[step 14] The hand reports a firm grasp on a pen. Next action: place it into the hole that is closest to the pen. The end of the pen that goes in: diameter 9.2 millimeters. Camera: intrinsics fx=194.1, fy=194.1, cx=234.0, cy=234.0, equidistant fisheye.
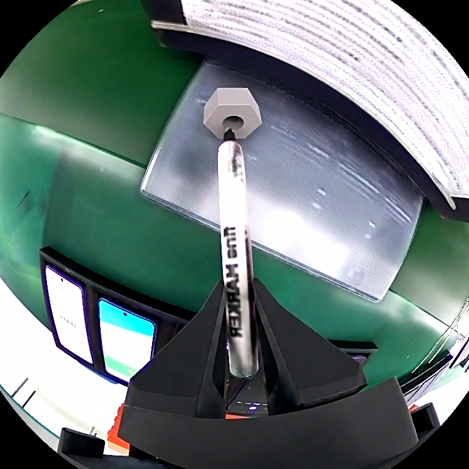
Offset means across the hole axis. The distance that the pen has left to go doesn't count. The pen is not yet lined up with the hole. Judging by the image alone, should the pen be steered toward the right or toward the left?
Toward the right
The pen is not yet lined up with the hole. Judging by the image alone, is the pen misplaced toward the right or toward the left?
Toward the left
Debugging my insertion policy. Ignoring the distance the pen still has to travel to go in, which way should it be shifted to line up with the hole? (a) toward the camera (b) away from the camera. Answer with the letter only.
a
